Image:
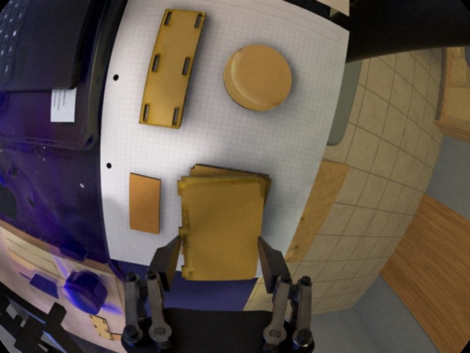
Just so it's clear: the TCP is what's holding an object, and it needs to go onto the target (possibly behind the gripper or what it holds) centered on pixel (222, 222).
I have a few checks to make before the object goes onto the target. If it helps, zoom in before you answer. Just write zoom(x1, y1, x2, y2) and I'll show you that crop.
zoom(140, 100, 330, 290)
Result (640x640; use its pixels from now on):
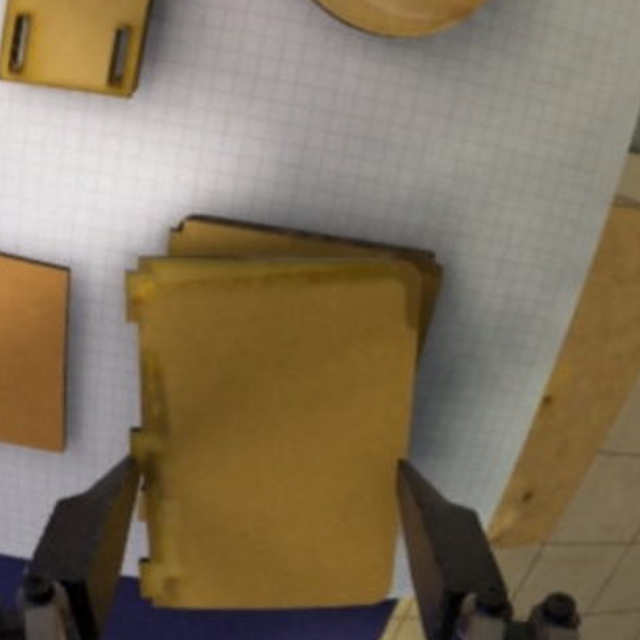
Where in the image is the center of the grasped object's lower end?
(269, 450)
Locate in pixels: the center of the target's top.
(277, 412)
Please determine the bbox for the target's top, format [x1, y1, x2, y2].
[136, 215, 449, 552]
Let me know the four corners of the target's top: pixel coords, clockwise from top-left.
(170, 215), (449, 262), (358, 552), (136, 528)
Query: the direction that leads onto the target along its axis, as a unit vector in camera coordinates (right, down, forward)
[-0.11, -0.34, 0.94]
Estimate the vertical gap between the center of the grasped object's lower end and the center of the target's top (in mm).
13.6 mm
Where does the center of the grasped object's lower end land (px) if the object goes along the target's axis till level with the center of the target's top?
(267, 422)
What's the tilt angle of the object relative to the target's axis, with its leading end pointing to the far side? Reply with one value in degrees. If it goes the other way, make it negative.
11
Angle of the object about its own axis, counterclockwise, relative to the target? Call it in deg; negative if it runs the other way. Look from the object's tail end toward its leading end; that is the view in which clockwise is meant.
8
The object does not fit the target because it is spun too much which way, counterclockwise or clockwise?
counterclockwise
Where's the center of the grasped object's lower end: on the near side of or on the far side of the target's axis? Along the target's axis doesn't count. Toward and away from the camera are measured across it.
Far side
